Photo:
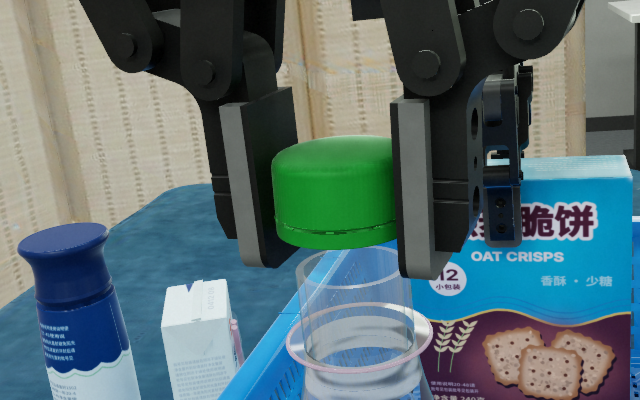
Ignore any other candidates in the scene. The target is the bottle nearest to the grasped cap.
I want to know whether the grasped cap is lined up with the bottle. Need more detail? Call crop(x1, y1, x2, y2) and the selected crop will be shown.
crop(250, 80, 510, 340)
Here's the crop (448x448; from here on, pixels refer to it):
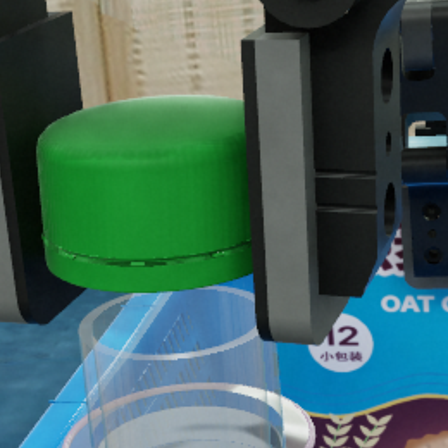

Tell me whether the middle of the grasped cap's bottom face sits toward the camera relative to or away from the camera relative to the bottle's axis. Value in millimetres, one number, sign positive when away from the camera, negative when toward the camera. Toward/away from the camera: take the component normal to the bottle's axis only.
+3

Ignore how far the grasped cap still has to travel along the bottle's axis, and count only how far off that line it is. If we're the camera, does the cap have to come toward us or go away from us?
toward us

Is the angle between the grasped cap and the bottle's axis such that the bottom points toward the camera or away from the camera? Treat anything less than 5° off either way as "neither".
neither

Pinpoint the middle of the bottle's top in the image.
[174, 320]

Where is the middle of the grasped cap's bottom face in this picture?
[166, 249]

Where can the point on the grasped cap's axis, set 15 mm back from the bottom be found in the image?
[156, 135]

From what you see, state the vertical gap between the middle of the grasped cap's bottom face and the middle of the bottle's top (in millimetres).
9 mm

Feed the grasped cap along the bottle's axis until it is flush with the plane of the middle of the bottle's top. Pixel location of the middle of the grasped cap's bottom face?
[172, 312]

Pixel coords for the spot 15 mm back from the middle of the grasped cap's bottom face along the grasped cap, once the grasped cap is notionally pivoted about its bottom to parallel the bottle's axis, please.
[154, 135]

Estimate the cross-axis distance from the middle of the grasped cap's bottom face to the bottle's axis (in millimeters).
3 mm

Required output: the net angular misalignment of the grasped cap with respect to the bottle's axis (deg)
1°
